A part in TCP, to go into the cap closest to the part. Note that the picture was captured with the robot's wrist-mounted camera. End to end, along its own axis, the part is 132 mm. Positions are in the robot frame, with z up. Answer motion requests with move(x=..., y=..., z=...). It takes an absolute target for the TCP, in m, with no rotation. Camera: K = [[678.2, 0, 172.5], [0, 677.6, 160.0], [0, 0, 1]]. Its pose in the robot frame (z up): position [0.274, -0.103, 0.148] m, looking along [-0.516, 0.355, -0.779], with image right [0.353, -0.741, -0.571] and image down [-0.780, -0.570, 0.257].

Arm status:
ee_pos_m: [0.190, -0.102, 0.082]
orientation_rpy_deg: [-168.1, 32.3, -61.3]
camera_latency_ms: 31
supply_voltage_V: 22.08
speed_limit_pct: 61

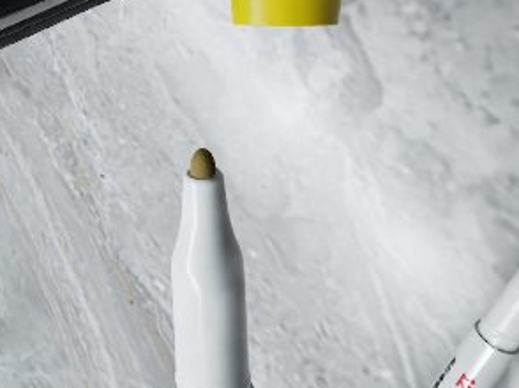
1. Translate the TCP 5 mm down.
move(x=0.190, y=-0.102, z=0.077)
